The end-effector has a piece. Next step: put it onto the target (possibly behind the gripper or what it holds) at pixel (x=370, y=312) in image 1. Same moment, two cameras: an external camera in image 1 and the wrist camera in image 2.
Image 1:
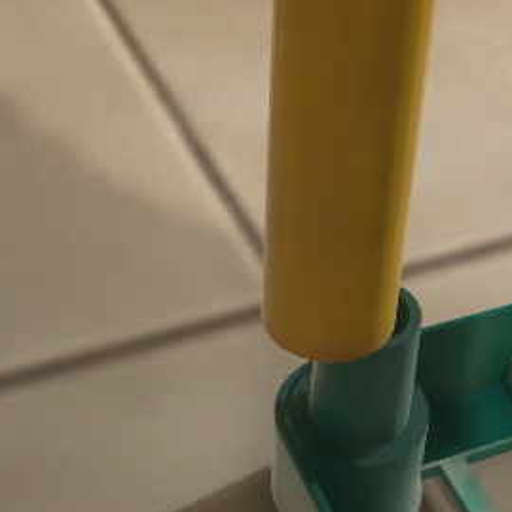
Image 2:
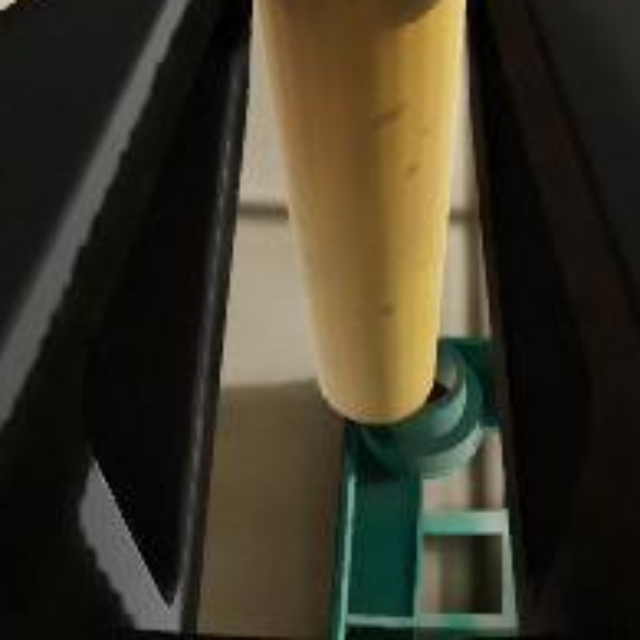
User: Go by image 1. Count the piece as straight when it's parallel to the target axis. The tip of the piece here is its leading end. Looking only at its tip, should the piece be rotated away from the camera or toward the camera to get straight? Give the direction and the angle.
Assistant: Away from the camera, 2°

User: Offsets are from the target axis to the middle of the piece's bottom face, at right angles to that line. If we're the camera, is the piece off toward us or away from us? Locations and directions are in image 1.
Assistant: toward us

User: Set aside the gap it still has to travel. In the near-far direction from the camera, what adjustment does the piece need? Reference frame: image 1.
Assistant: Move it farther from the camera.

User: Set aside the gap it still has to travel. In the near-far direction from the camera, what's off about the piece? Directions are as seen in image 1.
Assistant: It's too near the camera.

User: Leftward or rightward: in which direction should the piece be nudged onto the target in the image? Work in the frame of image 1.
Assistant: Rightward

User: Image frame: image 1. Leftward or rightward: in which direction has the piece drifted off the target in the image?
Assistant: Leftward
